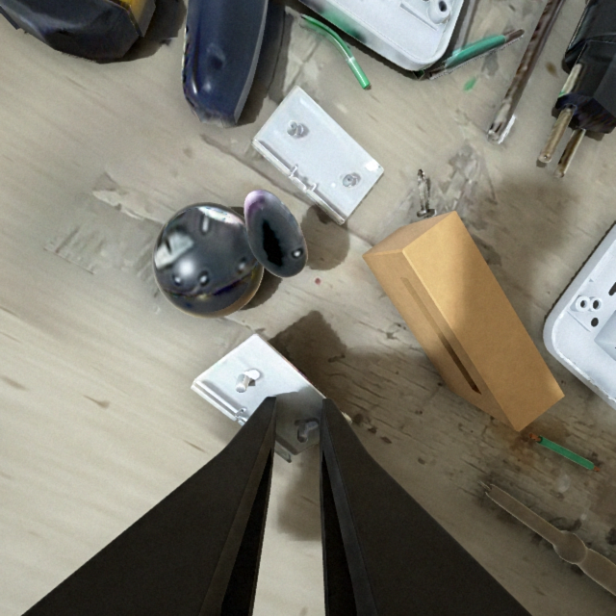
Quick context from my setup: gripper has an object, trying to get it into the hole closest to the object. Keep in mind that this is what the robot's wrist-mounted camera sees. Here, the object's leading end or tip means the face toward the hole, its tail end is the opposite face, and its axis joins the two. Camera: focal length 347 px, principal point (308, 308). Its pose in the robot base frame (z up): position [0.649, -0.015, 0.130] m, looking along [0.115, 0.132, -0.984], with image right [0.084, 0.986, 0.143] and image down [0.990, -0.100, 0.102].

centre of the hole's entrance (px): (441, 337)
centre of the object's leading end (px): (308, 380)
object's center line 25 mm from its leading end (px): (248, 420)
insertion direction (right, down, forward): [0.81, -0.59, 0.06]
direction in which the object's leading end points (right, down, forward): [0.76, -0.57, -0.31]
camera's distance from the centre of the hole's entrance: 12.0 cm
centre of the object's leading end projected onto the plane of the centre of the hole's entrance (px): (421, 296)
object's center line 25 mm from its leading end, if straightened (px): (239, 432)
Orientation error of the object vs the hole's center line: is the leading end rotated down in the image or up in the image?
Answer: down
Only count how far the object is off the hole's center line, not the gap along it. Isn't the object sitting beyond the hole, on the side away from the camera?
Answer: No
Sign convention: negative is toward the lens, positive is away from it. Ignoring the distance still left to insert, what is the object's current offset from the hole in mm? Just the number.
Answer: -10.8
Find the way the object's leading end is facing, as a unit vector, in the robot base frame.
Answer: [-0.54, 0.77, 0.35]
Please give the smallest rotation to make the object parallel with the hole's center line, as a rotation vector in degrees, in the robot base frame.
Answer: [-18, -10, -4]
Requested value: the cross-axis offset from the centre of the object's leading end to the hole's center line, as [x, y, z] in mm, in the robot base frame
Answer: [14.5, 8.5, -4.6]
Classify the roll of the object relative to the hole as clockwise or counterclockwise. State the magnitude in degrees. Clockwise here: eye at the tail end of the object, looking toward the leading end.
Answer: clockwise, 12.3 degrees
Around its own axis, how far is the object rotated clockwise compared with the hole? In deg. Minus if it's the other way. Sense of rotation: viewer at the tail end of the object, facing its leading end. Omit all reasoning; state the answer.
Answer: 12.3
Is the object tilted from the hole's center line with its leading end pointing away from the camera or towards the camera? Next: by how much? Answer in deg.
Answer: towards, 20.7 degrees
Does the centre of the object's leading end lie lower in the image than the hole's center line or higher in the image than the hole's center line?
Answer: higher
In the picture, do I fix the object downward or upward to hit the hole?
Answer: Fix it downward in the picture.
